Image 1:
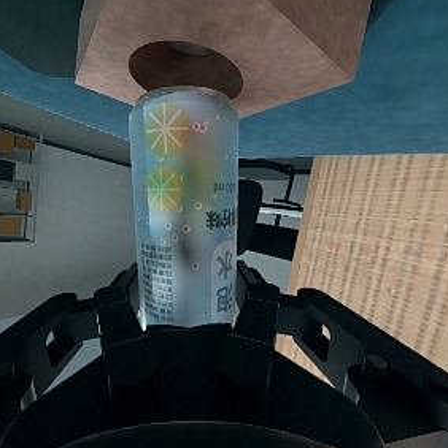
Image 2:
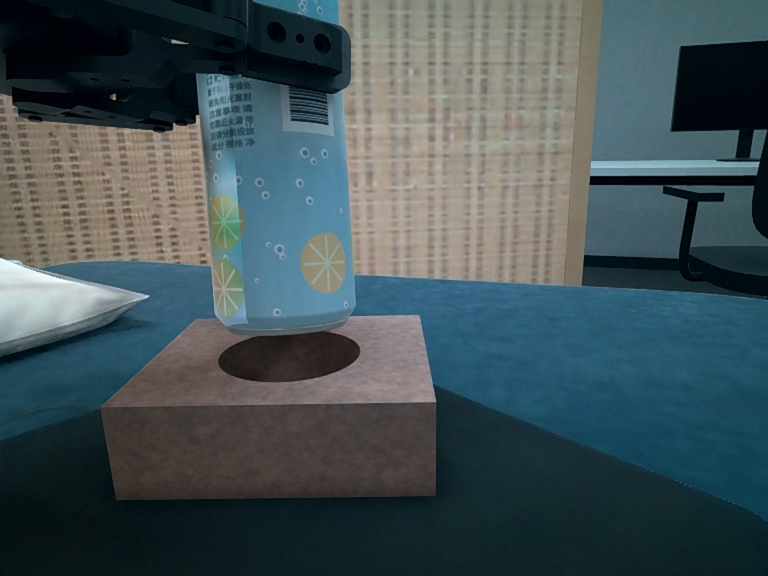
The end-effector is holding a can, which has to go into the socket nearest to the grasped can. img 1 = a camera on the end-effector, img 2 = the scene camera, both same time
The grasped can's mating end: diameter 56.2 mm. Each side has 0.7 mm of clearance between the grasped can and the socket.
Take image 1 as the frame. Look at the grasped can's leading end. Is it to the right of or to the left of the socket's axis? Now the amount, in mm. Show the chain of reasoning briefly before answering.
Leading end at (183, 105), socket at (185, 81)
Gap along the axis ≈ 11.7 mm
Pushed straight in, it lands at (186, 81)
Its miss has a component of 0.9 px to the right
Scale that way ≈ 2.0 px/mm
Offset = 0.9 / 2.0 = 0.4 mm
Final answer: right, 0.4 mm
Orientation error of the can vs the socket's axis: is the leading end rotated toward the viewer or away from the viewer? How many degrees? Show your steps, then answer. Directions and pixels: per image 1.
If it were straight, the can would be seen about 68° from end-on
It's seen about 72° from end-on
Its tail end leans 72 - 68 = 4° away from the viewer, so its leading end points toward the viewer
Final answer: toward, 4°
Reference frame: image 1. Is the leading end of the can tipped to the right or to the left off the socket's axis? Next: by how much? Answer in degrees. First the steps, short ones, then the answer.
Leading end at (183, 105)
50 mm back along its center line: (184, 204)
If it were straight, that would be at (169, 203)
The difference has a component of 15.4 px to the right
At about 1.85 px/mm, that's 15.4 / 1.85 = 8.3 mm
Its tail end leans asin(8.3 / 50) = 10° that way, so its leading end points to the left
Final answer: left, 10°
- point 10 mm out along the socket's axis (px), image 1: (183, 102)
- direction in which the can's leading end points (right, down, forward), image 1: [-0.01, -0.98, -0.19]
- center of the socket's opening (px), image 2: (290, 353)
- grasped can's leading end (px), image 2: (288, 326)
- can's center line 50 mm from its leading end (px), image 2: (281, 202)
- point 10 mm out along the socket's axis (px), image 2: (289, 330)
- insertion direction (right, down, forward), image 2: [0.02, 0.97, 0.26]
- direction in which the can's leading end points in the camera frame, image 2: [0.04, 1.00, 0.08]
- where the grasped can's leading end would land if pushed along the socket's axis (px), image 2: (289, 352)
